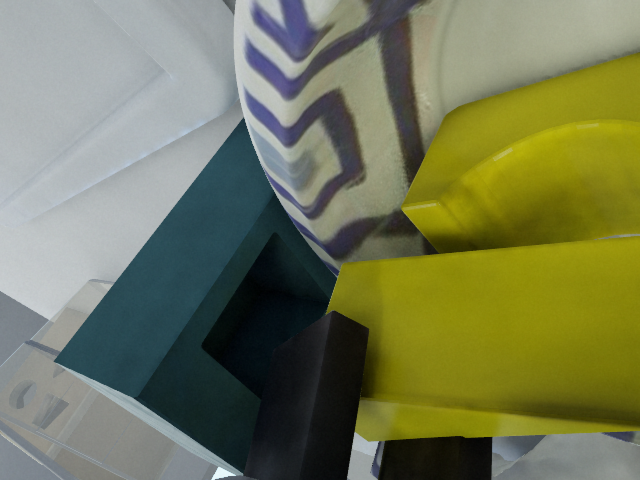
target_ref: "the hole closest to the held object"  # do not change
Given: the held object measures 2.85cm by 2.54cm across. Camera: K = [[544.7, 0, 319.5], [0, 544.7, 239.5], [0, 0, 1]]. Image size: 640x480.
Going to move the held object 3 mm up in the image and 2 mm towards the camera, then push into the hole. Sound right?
No. Tilt the held object's rear end 10° down in the image, pivoting on its leading end. Turn it 4° clockwise, as seen from its rear end. Then make that move, and slide it straight in.

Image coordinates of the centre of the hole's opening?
[273, 320]

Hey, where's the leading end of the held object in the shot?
[353, 352]

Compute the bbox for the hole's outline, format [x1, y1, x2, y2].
[199, 230, 330, 409]

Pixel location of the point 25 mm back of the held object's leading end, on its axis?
[468, 355]

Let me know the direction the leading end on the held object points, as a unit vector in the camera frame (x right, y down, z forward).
[-0.79, 0.10, 0.60]

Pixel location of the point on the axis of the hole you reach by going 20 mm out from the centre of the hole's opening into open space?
[341, 335]

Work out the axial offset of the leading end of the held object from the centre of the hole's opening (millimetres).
22

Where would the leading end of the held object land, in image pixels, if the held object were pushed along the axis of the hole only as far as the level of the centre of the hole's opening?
[277, 334]
